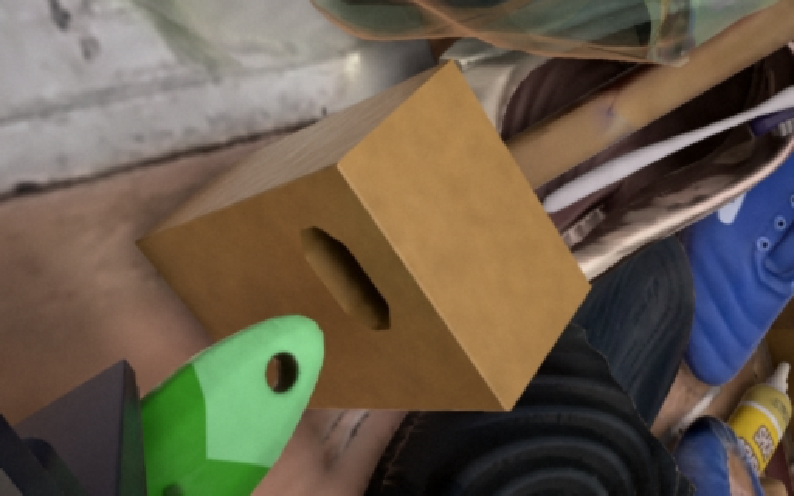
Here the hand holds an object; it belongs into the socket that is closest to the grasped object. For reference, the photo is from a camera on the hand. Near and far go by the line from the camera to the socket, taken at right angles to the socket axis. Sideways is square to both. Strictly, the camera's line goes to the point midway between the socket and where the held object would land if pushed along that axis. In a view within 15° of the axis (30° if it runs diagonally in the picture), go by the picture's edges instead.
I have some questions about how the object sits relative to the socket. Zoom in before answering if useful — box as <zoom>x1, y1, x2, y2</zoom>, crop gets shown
<zoom>70, 126, 440, 496</zoom>
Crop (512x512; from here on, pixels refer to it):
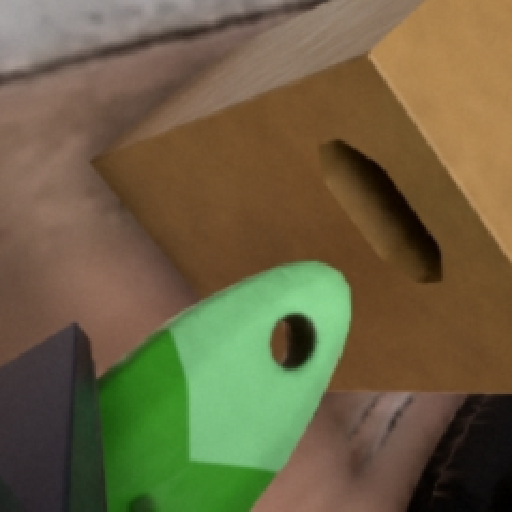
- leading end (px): (336, 278)

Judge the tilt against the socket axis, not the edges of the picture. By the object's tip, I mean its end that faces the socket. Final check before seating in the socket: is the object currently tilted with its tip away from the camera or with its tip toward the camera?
It is tilted with its tip 5.6° away from the camera.

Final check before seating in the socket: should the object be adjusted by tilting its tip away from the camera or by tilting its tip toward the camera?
It should be adjusted by tilting its tip 5.6° toward the camera.

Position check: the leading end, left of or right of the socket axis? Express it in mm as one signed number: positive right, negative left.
2

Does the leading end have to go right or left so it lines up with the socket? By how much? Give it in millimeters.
2 mm left
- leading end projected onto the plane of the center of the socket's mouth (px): (389, 221)
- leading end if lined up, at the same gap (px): (327, 270)
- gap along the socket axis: 14 mm
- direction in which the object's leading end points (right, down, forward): [0.52, -0.55, 0.65]
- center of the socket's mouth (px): (380, 214)
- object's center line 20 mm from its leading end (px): (254, 363)
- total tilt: 5.7°
